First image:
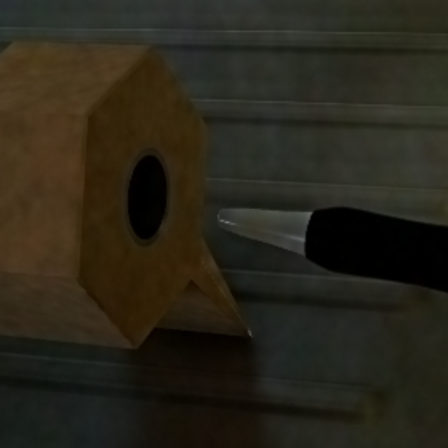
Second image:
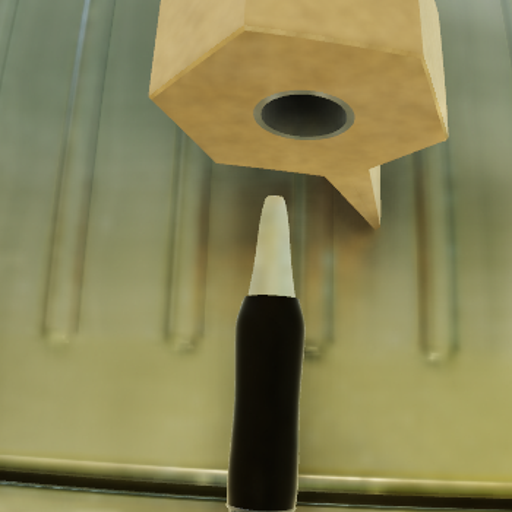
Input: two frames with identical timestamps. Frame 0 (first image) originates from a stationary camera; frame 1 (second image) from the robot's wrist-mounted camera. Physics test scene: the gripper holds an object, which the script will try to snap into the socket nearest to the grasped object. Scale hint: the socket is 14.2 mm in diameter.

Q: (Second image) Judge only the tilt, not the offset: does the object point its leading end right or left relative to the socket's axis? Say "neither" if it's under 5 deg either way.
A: neither

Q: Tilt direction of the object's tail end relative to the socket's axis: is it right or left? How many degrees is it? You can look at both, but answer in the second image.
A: Right, 1 deg

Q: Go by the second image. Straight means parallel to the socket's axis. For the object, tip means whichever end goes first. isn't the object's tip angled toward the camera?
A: yes

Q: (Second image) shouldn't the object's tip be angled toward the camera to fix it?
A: no
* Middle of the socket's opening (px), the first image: (147,197)
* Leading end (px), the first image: (219,217)
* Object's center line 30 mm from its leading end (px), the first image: (396,249)
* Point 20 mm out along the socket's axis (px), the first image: (255,204)
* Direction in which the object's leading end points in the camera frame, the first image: [-0.94, -0.15, 0.30]
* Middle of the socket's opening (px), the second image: (304,116)
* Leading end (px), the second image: (274,197)
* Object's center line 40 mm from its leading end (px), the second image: (264,453)
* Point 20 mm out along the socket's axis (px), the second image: (300,227)
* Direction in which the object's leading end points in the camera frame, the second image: [0.05, -1.00, -0.02]
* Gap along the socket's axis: 15.2 mm
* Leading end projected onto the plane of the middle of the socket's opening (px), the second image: (278,114)
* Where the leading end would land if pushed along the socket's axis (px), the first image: (137,211)
